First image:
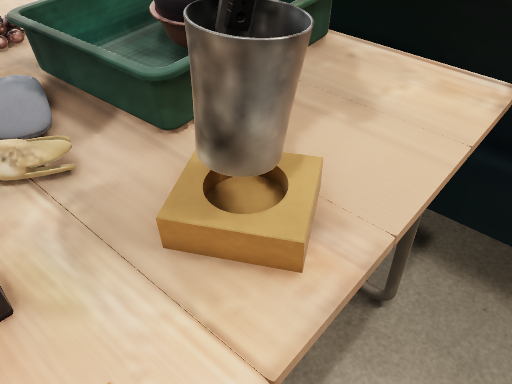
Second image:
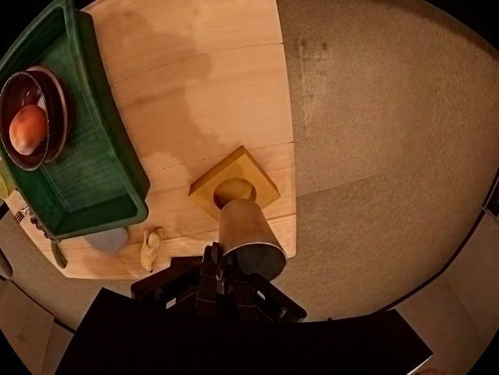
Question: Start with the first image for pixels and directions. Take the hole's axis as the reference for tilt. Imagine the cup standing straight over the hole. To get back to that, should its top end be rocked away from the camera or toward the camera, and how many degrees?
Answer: Toward the camera, 2 degrees.

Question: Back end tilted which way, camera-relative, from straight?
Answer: Away from the camera.

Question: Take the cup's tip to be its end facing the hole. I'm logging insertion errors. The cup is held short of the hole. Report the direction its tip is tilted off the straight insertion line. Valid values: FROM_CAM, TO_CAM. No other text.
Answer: TO_CAM

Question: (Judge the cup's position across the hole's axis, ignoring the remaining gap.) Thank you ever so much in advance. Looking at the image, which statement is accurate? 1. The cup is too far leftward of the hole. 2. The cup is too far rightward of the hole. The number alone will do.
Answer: 1

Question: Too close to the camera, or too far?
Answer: Too close.

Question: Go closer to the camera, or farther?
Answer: Farther.

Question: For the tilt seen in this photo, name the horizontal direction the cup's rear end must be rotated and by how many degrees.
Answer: Left, 6°

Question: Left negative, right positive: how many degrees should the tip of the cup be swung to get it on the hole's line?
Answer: 6°
